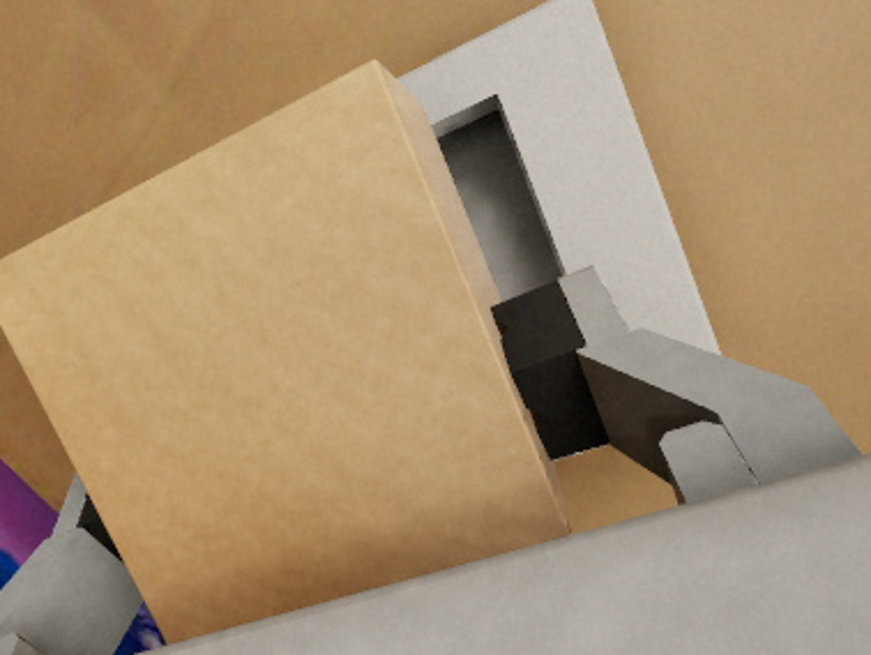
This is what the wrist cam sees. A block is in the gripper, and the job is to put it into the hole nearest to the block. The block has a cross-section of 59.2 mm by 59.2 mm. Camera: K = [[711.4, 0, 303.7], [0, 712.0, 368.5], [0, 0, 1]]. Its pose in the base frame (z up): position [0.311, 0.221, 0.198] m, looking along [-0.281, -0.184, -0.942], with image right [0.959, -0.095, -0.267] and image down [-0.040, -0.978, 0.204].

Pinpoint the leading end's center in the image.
x=342, y=309

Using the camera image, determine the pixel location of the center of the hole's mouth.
x=413, y=289

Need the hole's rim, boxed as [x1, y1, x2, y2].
[240, 92, 602, 456]

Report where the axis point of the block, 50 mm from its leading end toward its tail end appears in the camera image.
x=275, y=377

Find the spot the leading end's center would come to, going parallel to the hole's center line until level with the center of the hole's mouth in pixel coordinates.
x=357, y=301

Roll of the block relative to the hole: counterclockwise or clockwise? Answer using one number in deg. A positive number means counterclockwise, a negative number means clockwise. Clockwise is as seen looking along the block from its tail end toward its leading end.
0

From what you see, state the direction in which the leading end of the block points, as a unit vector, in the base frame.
[-0.02, 0.06, -1.00]

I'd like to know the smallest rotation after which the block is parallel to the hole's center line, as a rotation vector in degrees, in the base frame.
[-4, -1, 0]

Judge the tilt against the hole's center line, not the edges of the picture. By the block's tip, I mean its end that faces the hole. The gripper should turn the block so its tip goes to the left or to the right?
So the tip goes to the right.

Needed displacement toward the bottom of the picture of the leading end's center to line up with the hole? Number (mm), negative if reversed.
-3.0

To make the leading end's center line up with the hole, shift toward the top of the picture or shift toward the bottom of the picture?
up

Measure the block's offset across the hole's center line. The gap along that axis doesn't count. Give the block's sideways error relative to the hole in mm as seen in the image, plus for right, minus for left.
-12.4 mm

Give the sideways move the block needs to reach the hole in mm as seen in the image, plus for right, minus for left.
+12.4 mm

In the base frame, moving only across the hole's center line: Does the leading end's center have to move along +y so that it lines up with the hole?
yes

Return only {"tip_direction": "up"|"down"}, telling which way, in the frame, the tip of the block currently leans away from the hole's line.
{"tip_direction": "up"}

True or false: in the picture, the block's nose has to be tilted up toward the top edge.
False

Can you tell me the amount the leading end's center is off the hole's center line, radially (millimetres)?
12.8 mm

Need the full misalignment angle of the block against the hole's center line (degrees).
4°
